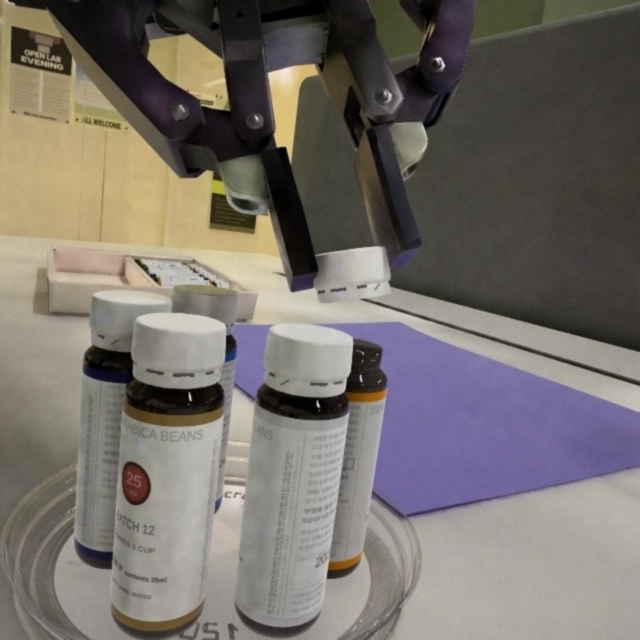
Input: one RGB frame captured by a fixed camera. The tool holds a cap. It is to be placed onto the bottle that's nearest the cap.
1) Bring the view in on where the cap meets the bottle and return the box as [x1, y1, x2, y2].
[230, 200, 420, 390]
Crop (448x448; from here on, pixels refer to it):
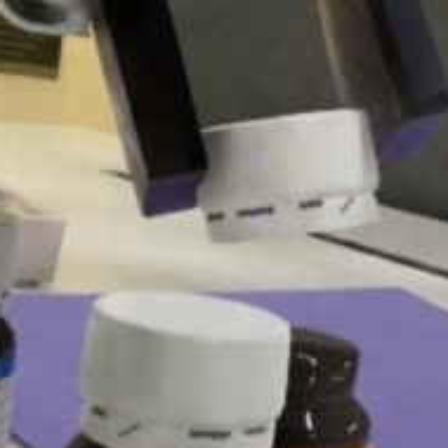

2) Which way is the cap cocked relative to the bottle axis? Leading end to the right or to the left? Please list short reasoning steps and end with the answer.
Leading end at (293, 232)
10 mm back along its center line: (282, 150)
If it were straight, that would be at (304, 150)
The difference has a component of 22.0 px to the left
At about 8.33 px/mm, that's 22.0 / 8.33 = 2.6 mm
Its top leans asin(2.6 / 10) = 15° that way, so its leading end points to the right
Final answer: right

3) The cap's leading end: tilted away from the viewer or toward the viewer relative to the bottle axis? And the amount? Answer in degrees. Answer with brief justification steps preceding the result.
If it were straight, the cap would be seen about 82° from end-on
It's seen about 88° from end-on
Its top leans 88 - 82 = 6° away from the viewer, so its leading end points toward the viewer
Final answer: toward, 6 deg

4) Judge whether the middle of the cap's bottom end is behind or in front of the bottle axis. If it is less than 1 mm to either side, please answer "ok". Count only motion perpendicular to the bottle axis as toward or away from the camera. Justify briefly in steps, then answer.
Leading end at (293, 232), bottle at (288, 341)
Gap along the axis ≈ 14.4 mm
Pushed straight on, it lands at (278, 347)
Its miss has a component of 6.9 px toward the viewer
Scale that way ≈ 1.73 px/mm
Offset = 6.9 / 1.73 = 4.0 mm
Final answer: in front

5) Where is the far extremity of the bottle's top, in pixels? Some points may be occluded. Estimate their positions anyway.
(289, 326)

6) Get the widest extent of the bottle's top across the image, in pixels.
145 px

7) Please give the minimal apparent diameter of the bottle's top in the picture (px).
31 px

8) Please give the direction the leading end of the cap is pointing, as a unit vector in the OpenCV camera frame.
[0.14, 0.99, 0.07]
